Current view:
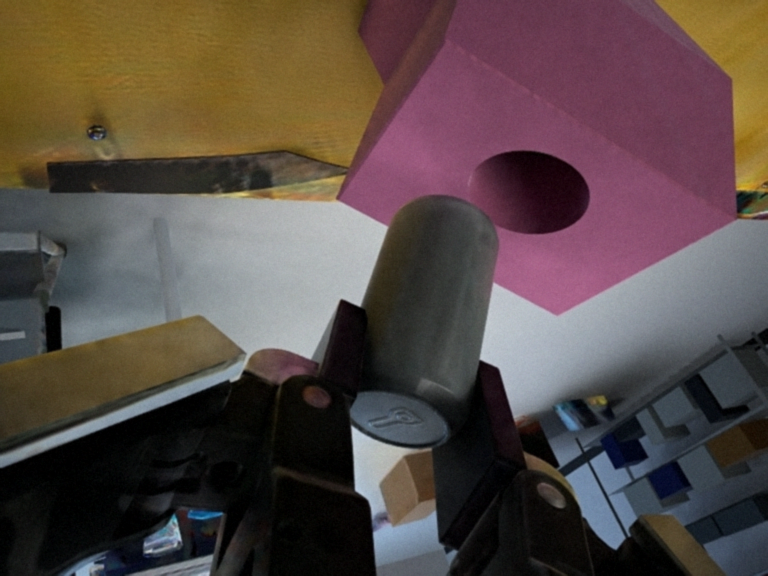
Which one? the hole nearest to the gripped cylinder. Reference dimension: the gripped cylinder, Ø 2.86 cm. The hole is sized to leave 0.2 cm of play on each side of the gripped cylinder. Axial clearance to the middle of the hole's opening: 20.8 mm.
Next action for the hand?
Tilt the gripped cylinder's back end 7 degrees farther from the camera, pivoting on its leading end. Shift the gripped cylinder 18.5 mm right and 1.7 mm farther from the camera. Then push it straight in.
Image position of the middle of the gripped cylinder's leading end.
(444, 234)
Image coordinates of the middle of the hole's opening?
(527, 195)
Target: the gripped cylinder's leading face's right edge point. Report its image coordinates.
(498, 246)
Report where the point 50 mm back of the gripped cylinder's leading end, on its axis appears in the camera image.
(400, 402)
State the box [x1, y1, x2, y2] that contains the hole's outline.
[467, 150, 589, 234]
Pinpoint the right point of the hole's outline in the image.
(587, 208)
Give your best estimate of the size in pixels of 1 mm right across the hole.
3.7
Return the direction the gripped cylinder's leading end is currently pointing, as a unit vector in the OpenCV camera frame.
[0.24, -0.75, 0.62]
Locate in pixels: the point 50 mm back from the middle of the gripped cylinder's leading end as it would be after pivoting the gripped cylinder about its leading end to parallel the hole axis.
(392, 413)
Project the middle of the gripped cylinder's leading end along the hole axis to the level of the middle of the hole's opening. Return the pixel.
(461, 176)
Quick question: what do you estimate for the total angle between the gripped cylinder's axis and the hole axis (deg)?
7 degrees
